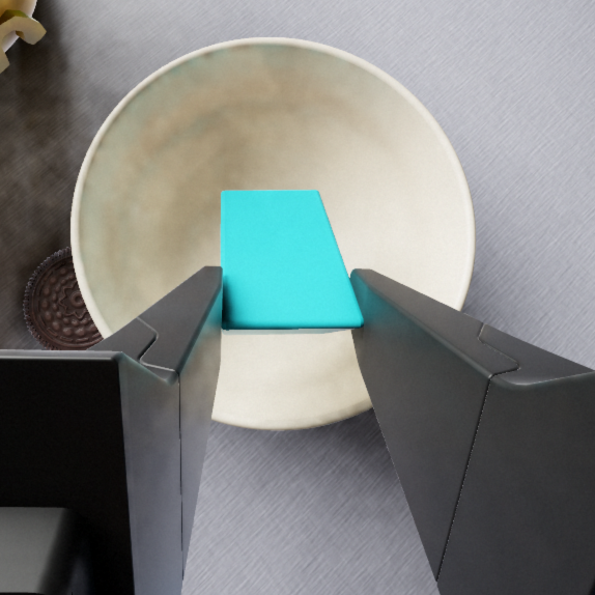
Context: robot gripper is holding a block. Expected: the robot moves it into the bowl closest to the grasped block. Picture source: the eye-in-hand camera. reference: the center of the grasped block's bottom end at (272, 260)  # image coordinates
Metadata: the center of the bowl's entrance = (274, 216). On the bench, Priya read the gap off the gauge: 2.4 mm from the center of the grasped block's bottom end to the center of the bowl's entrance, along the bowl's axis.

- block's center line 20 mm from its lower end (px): (279, 245)
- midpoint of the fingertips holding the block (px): (277, 290)
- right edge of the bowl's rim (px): (468, 217)
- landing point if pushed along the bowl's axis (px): (271, 262)
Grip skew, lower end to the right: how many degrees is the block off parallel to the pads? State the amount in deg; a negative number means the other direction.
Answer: 0.5
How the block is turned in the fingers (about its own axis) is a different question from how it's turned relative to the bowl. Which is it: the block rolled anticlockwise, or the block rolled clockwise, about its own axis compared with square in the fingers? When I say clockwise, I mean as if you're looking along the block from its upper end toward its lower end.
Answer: anticlockwise
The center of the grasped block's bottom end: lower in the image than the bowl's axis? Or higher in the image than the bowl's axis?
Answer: lower
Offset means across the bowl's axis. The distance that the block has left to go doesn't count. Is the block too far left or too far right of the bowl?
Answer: left
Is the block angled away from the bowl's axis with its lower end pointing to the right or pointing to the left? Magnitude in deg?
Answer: 0.1° right
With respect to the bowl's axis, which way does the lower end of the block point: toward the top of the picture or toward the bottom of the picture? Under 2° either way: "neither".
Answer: neither
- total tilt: 0.3°
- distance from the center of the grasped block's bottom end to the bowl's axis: 13.8 mm
